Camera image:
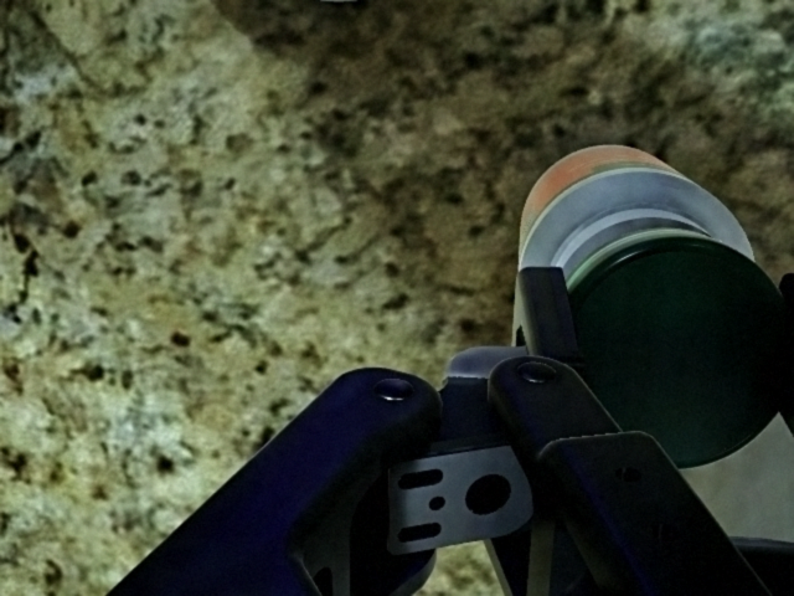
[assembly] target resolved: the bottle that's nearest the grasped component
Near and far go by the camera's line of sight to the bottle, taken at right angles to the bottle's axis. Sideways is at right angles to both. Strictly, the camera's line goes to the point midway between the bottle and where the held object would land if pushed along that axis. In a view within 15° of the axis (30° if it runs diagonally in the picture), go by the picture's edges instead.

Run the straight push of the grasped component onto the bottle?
No. Swing the grasped component's rear end 4° to the left, pivoting on its leading end. Then slide it straight on.
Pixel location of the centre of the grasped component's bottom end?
[658, 338]
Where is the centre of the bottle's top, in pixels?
[647, 313]
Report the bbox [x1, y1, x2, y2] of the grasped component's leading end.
[545, 227, 772, 445]
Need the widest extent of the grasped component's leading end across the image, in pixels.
229 px
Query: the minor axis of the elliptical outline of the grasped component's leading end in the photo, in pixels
215 px
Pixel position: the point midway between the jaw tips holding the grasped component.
[661, 317]
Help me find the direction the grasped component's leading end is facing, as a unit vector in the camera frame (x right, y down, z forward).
[0.07, -0.19, 0.98]
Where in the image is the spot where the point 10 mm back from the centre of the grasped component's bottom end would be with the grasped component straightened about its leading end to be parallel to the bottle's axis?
[666, 354]
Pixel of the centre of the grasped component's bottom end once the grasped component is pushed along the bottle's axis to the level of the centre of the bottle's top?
[646, 314]
